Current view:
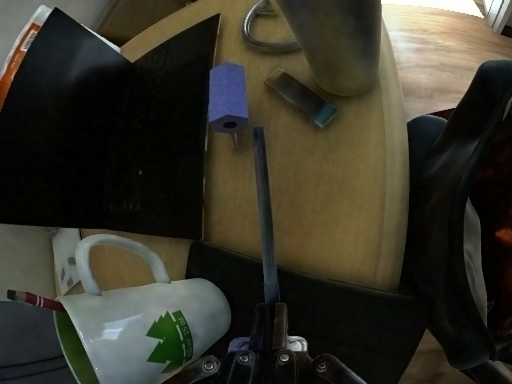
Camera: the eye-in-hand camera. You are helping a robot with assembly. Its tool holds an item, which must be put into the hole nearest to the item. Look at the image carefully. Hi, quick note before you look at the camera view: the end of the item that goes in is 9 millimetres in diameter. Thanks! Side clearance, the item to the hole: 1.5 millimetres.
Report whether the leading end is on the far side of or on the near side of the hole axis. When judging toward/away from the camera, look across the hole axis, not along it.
near side
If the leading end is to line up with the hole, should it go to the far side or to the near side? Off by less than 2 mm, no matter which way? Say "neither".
far side
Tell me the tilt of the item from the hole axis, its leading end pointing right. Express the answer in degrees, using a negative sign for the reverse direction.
0
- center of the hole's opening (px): [230, 125]
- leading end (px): [257, 127]
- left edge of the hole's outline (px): [222, 125]
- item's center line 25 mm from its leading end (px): [260, 159]
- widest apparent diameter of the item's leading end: 12 px
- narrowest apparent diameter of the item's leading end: 5 px
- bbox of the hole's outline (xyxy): [222, 121, 237, 128]
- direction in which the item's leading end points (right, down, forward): [-0.08, -0.98, 0.18]
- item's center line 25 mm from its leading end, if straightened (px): [260, 159]
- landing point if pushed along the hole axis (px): [256, 115]
